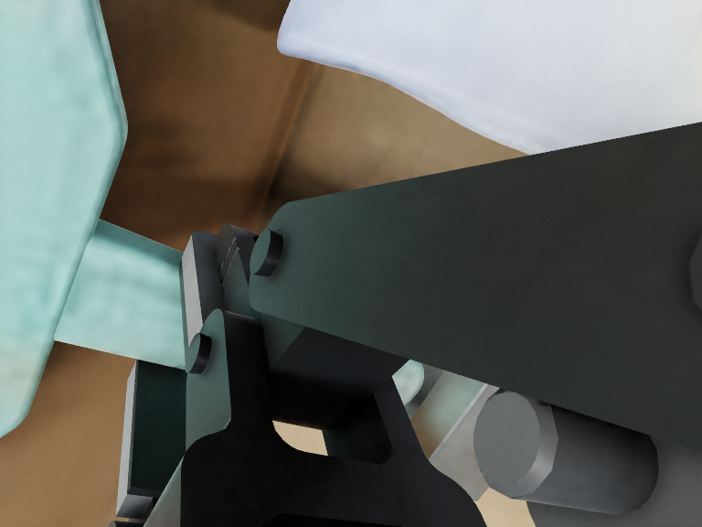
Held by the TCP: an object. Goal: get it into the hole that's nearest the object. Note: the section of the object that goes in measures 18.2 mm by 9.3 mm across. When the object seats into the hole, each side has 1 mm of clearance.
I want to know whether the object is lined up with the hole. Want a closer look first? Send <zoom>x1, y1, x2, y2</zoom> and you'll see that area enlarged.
<zoom>320, 300, 500, 480</zoom>
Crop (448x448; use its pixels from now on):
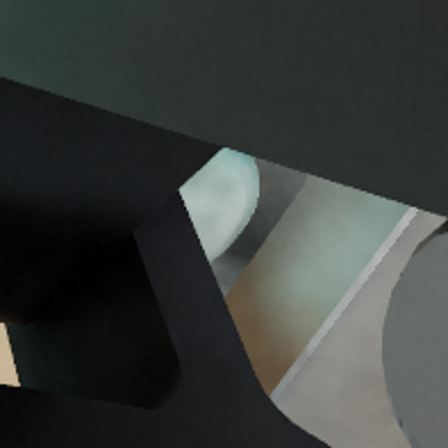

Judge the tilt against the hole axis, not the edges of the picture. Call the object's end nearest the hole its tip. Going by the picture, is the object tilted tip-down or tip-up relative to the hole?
tip-down

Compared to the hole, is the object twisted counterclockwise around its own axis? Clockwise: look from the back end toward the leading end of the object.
Yes

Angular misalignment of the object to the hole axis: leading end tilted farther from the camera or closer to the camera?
Farther

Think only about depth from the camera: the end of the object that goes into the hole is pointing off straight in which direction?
Away from the camera

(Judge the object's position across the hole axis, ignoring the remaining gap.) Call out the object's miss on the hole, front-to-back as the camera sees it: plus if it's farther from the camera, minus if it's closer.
-2.2 mm

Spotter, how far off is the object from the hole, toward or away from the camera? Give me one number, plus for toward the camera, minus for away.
+2.2 mm

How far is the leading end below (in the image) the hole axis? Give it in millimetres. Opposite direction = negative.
0.3
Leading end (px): (232, 205)
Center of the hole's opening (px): (243, 206)
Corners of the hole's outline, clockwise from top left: (275, 96), (315, 168), (211, 317), (180, 239)
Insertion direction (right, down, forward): [0.86, 0.31, 0.41]
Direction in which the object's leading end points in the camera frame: [0.84, 0.33, 0.43]
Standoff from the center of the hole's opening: 2.8 mm
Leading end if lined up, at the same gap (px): (221, 200)
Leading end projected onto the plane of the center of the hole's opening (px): (254, 211)
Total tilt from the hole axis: 3°
